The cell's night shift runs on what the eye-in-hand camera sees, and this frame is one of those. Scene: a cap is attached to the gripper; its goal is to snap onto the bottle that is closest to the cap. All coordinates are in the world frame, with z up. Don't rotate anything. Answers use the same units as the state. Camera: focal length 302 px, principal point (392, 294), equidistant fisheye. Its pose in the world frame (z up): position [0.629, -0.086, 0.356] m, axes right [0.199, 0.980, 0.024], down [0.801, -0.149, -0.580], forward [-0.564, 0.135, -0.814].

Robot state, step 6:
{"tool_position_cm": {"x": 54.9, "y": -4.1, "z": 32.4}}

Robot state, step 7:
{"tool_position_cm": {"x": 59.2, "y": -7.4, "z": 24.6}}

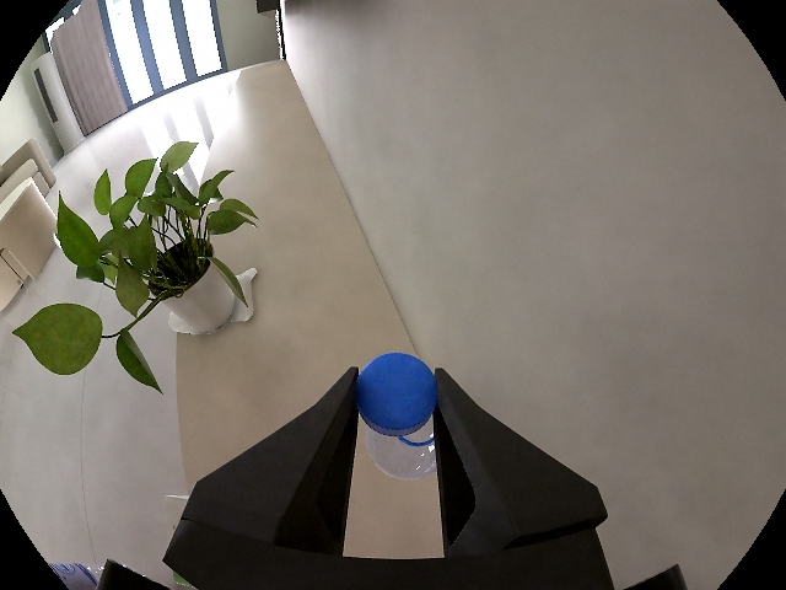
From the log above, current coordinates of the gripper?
{"x": 59.2, "y": -7.4, "z": 24.6}

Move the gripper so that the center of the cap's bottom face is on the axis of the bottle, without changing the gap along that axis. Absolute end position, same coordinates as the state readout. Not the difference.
{"x": 59.1, "y": -5.9, "z": 24.6}
